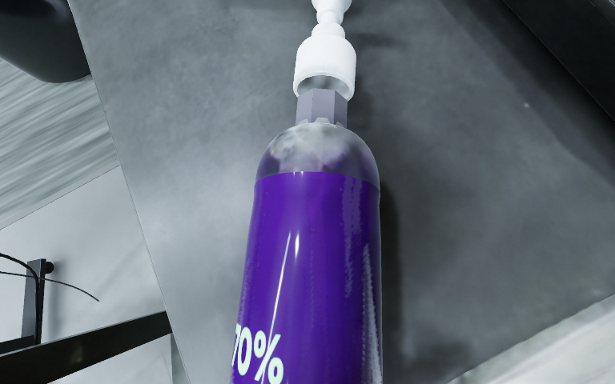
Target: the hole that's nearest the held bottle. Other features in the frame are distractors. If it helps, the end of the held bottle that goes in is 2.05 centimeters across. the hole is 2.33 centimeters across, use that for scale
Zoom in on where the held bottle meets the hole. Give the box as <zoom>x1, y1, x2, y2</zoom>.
<zoom>240, 30, 500, 290</zoom>
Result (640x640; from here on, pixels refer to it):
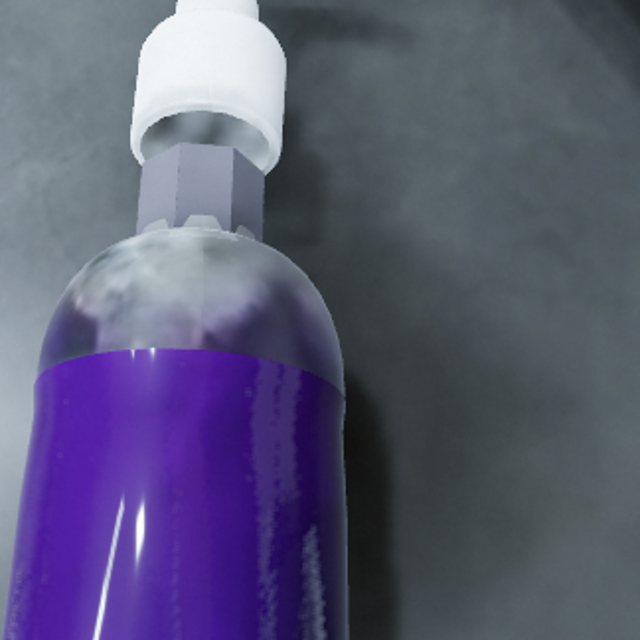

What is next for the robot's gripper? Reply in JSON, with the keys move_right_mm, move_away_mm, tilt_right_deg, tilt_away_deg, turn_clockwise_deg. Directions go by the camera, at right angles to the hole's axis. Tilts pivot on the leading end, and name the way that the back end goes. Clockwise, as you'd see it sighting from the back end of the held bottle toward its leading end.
{"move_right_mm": 0.2, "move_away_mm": 2.8, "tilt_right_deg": -2, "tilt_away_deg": 4, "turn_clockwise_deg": 0}

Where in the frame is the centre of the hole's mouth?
(204, 152)

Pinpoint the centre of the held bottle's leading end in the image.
(201, 182)

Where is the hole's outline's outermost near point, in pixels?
(208, 110)

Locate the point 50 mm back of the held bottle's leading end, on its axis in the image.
(185, 466)

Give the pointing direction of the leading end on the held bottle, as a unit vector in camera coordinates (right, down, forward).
[0.06, -0.95, 0.30]

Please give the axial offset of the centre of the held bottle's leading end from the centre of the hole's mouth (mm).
7.8 mm

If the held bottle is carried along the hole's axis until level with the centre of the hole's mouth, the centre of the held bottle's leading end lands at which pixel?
(204, 142)

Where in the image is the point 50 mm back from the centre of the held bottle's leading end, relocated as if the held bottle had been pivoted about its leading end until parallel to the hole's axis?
(176, 469)
